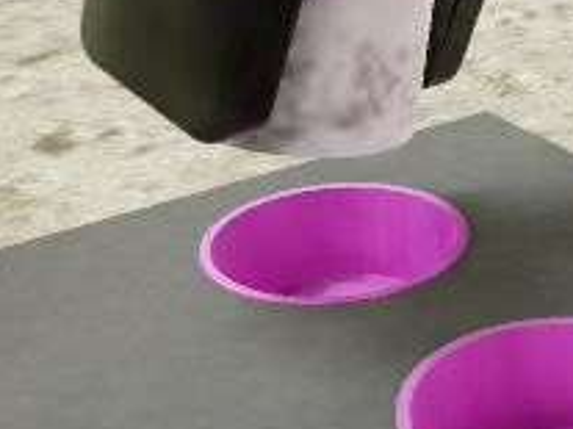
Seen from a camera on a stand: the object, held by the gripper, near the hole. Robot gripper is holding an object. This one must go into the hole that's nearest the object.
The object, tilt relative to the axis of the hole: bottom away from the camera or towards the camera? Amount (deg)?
0.9° towards

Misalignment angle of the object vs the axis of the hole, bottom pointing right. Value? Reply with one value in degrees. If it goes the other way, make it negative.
-10.8

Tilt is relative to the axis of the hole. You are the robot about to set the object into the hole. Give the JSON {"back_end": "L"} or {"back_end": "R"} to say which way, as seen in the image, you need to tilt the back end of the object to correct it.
{"back_end": "L"}

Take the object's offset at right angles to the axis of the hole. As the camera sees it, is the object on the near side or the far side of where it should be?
the near side

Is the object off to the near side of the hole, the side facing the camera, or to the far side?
near

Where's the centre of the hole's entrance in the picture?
(334, 237)

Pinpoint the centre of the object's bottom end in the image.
(287, 109)

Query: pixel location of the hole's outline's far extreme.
(327, 188)

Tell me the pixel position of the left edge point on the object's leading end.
(155, 97)

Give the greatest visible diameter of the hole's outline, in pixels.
248

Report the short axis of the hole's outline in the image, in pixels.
109

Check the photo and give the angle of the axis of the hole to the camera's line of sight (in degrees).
64.1

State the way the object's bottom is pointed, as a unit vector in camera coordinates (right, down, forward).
[-0.14, 0.88, 0.46]

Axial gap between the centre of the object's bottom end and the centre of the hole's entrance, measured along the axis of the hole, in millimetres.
20 mm

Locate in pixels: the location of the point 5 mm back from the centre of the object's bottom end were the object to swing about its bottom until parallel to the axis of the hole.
(282, 65)

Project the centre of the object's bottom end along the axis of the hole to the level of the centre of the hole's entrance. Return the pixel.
(305, 269)

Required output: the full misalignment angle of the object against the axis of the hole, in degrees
10.8
